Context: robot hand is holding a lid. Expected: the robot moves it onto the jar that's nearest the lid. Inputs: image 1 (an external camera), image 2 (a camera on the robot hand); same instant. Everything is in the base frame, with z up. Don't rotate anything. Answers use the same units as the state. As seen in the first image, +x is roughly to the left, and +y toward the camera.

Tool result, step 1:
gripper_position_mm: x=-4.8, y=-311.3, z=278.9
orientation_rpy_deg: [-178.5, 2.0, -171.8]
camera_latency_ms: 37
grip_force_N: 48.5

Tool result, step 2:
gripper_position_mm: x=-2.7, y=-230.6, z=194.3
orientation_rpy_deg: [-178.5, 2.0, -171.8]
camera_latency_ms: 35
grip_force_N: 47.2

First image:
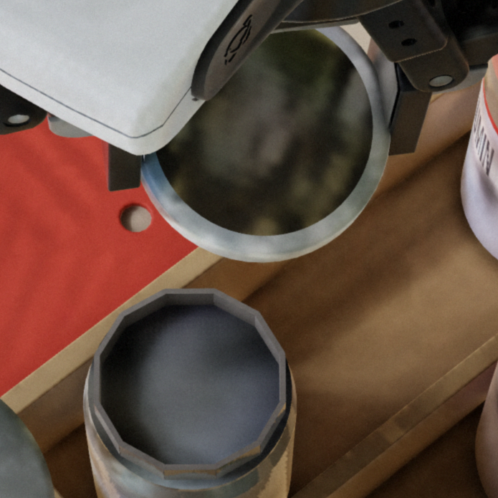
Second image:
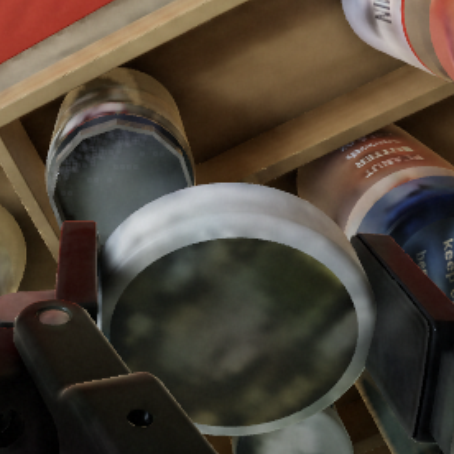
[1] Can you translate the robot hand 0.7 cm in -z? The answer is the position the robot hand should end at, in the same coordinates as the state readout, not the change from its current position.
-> x=-2.7, y=-230.6, z=187.3
